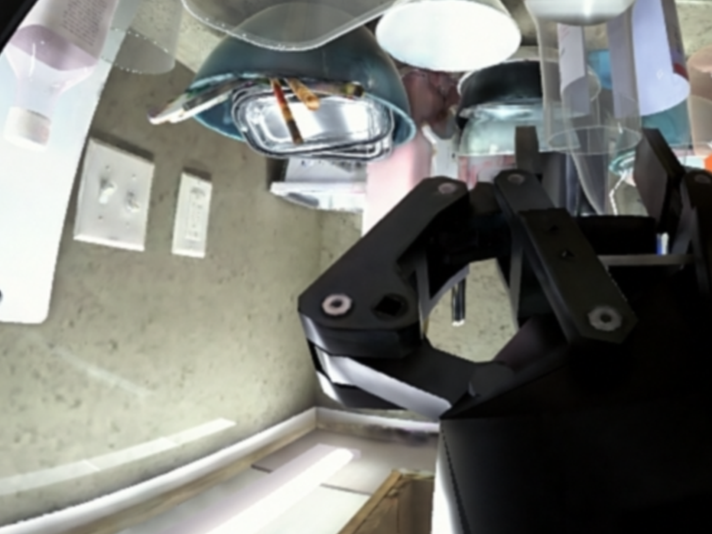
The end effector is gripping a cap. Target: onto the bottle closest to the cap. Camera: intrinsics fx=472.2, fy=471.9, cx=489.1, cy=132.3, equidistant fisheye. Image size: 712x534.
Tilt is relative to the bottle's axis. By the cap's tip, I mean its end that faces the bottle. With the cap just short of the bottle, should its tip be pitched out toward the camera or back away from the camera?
Back away from the camera

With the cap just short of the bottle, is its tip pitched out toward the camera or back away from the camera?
Out toward the camera

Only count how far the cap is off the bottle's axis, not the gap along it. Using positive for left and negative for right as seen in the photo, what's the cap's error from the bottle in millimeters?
+1 mm

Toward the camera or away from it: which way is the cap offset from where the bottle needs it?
Toward

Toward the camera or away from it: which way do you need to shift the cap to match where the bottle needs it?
Away

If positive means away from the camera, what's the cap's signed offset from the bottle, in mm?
-7 mm
